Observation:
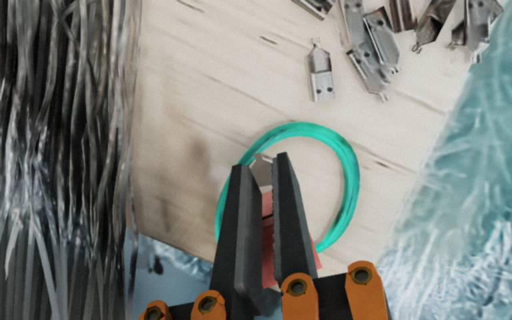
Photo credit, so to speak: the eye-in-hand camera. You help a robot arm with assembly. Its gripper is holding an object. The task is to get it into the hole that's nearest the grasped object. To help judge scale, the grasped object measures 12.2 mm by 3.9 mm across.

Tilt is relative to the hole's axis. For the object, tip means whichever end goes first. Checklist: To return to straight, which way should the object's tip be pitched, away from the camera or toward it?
The tip should be pitched 25° toward the camera.
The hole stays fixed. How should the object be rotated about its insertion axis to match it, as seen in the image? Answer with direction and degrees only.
counterclockwise 18 degrees
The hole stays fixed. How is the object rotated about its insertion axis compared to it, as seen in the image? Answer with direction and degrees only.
clockwise 18 degrees
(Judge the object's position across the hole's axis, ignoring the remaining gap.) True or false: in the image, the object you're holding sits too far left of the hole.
False
